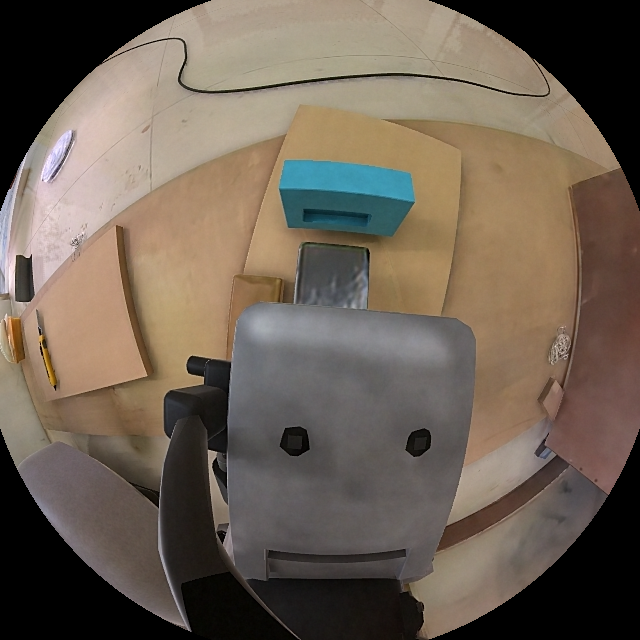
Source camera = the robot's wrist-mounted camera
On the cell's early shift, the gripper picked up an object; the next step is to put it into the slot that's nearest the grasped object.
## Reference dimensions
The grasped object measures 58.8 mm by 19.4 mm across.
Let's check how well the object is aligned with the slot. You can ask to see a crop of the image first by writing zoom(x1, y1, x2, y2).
zoom(280, 160, 430, 310)
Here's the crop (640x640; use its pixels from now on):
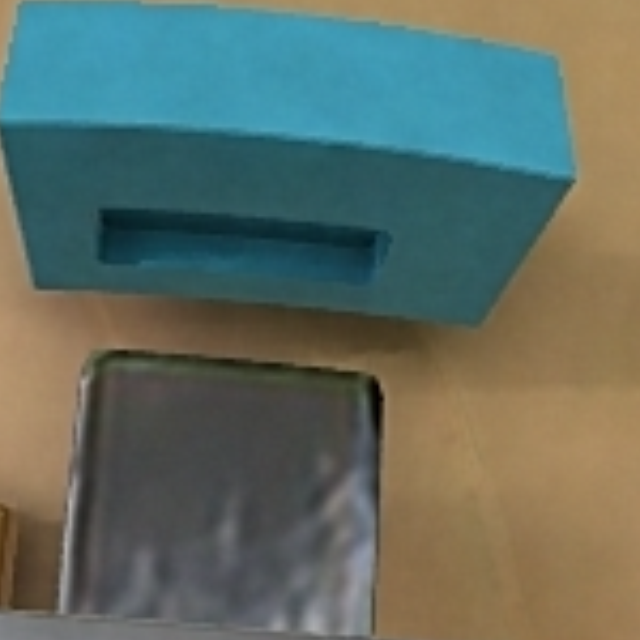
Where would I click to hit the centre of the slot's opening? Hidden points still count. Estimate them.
(239, 245)
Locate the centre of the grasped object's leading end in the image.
(232, 372)
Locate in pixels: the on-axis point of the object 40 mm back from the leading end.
(217, 566)
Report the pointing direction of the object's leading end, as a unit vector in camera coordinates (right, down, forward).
[0.08, -0.99, 0.07]
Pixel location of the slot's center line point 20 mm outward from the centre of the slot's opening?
(235, 325)
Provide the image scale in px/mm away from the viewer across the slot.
2.4
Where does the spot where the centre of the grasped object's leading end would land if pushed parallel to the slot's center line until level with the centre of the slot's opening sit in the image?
(239, 236)
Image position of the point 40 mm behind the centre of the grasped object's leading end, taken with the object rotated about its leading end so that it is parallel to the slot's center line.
(221, 564)
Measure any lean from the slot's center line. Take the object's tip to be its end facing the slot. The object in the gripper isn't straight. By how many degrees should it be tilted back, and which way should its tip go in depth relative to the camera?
3°, tip away from the camera
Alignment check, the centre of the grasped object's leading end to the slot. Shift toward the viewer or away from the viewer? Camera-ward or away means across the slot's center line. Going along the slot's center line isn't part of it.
away
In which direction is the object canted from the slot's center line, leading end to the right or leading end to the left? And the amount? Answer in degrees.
right, 1°
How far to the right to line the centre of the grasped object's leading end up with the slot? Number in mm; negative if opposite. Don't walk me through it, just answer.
+0.2
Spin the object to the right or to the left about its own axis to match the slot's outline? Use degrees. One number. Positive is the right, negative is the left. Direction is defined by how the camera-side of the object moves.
0
